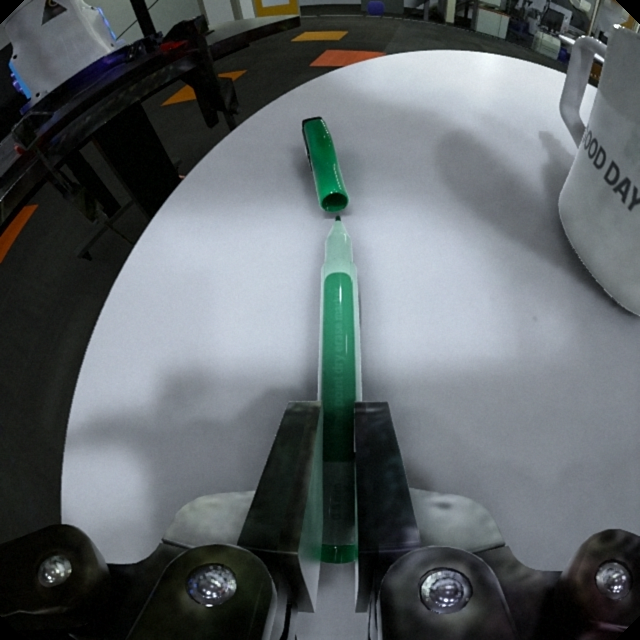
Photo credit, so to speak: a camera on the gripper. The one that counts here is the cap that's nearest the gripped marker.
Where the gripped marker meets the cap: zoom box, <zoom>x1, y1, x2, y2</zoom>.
<zoom>290, 150, 410, 270</zoom>
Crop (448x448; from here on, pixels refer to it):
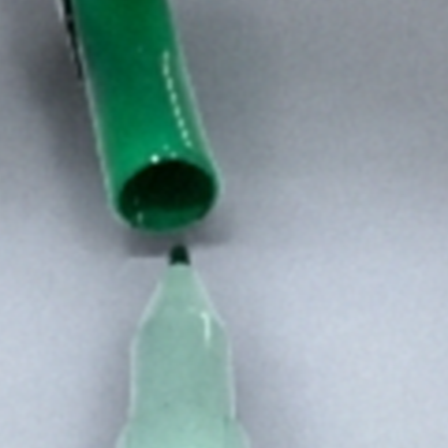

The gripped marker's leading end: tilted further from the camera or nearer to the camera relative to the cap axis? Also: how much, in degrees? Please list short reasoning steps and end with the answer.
If it were straight, the gripped marker would be seen about 48° from end-on
It's seen about 40° from end-on
Its back end leans 48 - 40 = 8° nearer to the camera, so its leading end points further from the camera
So: 8° further

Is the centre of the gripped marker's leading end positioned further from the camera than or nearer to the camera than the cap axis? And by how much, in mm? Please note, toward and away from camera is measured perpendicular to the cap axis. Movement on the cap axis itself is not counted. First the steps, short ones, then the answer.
Leading end at [179, 239], cap at [166, 195]
Gap along the axis ≈ 3.1 mm
Pushed straight in, it lands at [172, 216]
Its miss has a component of 21.6 px further from the camera
Scale that way ≈ 7.31 px/mm
Offset = 21.6 / 7.31 = 3.0 mm
So: 3.0 mm further

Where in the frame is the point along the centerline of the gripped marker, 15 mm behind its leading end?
[181, 354]

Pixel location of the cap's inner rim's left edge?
[119, 208]

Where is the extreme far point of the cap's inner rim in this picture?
[175, 227]

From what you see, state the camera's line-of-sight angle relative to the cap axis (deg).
45

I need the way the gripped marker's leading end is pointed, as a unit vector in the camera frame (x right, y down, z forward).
[0.02, -0.87, 0.49]

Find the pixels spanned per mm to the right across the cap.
10.8

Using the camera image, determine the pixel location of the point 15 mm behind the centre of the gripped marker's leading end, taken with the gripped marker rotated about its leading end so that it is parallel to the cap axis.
[213, 364]
